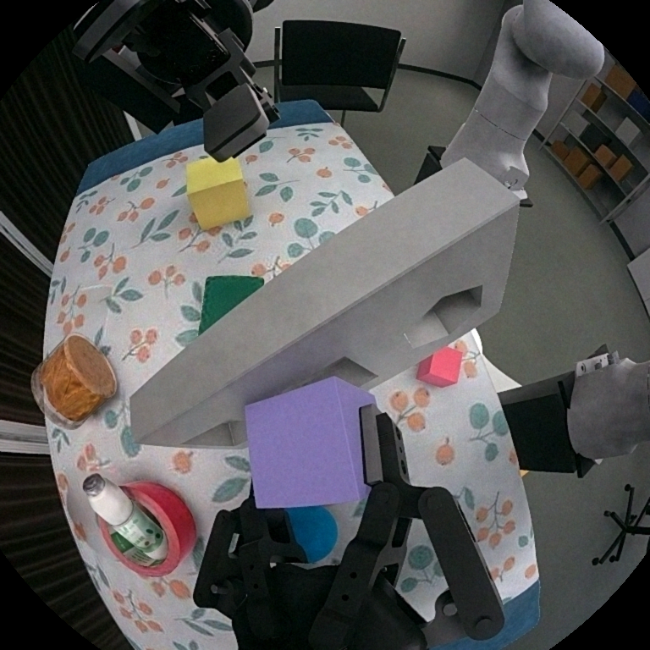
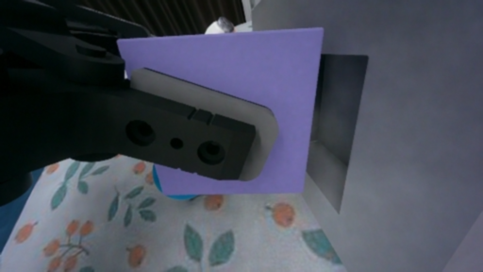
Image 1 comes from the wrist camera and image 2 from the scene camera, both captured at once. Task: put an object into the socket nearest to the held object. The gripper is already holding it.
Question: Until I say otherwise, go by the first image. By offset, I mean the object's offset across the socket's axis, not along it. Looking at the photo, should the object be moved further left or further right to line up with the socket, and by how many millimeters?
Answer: Further right, 7.0 mm
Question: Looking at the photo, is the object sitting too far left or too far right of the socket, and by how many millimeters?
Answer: Too far left, 7.0 mm
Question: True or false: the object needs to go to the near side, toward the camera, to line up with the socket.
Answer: False
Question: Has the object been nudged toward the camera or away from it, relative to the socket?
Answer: Toward it
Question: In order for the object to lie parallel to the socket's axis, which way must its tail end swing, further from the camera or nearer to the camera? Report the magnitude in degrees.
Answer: Nearer, 1 degree
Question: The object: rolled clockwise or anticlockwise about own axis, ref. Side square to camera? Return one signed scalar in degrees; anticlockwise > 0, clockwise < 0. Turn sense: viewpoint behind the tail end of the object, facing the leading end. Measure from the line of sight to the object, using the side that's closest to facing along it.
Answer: 29
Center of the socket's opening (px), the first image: (323, 390)
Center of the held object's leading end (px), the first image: (313, 401)
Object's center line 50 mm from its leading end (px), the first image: (331, 497)
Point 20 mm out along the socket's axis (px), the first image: (336, 424)
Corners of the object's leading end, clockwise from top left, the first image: (244, 405), (334, 375), (374, 394), (300, 417)
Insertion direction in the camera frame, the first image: [-0.34, -0.79, 0.51]
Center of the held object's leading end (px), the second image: (292, 103)
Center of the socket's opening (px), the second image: (309, 121)
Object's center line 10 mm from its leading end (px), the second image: (268, 104)
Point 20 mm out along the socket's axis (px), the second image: (261, 128)
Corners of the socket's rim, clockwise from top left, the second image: (287, 52), (369, 55), (339, 215), (286, 145)
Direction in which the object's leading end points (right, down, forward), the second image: [1.00, -0.03, -0.05]
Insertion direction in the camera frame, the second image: [0.99, -0.15, 0.07]
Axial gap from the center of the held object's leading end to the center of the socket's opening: 5.5 mm
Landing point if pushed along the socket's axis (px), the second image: (305, 102)
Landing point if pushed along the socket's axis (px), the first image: (310, 392)
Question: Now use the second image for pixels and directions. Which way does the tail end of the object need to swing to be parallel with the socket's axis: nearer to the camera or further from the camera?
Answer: Nearer
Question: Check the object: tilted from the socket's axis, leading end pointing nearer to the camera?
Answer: Yes
